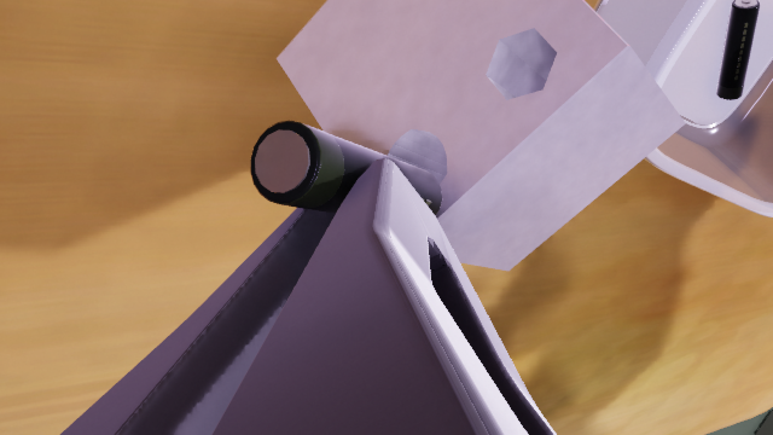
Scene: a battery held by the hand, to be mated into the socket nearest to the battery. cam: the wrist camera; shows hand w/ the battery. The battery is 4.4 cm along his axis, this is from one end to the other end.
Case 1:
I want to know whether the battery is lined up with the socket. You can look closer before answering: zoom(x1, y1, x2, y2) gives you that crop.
zoom(270, 90, 530, 350)
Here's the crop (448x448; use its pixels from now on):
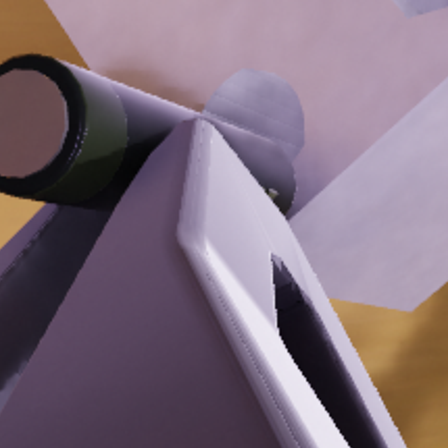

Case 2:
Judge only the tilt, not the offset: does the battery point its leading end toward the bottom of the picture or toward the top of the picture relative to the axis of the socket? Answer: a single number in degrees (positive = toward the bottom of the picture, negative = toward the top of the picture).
0

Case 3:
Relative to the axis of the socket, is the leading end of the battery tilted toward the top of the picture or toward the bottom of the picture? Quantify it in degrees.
0°

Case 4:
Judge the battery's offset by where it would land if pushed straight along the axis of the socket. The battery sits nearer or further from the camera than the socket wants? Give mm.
Nearer, 4 mm.

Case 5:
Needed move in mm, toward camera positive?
-4 mm

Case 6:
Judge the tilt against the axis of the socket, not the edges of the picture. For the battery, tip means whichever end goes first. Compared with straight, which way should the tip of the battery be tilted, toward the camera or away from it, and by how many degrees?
Toward the camera, 8°

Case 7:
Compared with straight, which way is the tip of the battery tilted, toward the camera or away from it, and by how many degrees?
Away from the camera, 8°

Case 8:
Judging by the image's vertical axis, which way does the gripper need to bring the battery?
Up

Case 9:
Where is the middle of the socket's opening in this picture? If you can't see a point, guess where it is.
(250, 129)

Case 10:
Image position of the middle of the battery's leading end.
(255, 187)

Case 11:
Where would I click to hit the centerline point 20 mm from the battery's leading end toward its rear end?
(169, 164)

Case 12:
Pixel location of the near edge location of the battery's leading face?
(298, 202)

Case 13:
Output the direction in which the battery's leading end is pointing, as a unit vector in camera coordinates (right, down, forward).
[0.42, 0.08, 0.90]

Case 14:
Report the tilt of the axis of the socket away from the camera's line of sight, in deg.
32

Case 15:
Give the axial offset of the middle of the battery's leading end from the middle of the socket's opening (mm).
2

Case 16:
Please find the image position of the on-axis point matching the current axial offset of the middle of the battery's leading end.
(242, 126)

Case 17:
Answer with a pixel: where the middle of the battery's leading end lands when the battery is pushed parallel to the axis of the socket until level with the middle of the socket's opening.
(263, 189)

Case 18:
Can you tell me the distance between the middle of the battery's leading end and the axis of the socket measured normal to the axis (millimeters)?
7
